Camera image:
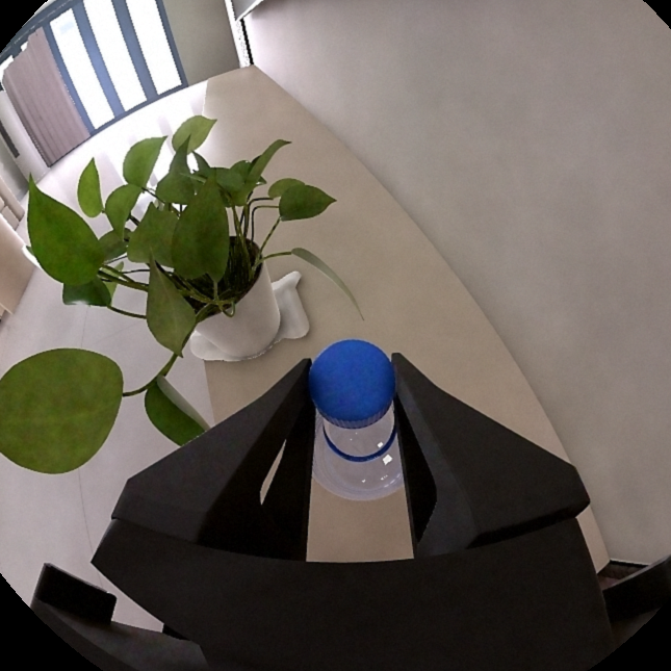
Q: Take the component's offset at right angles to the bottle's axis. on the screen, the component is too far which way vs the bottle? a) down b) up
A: b
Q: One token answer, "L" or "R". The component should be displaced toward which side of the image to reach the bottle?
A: R
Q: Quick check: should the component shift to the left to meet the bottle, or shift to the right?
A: It should shift to the right.
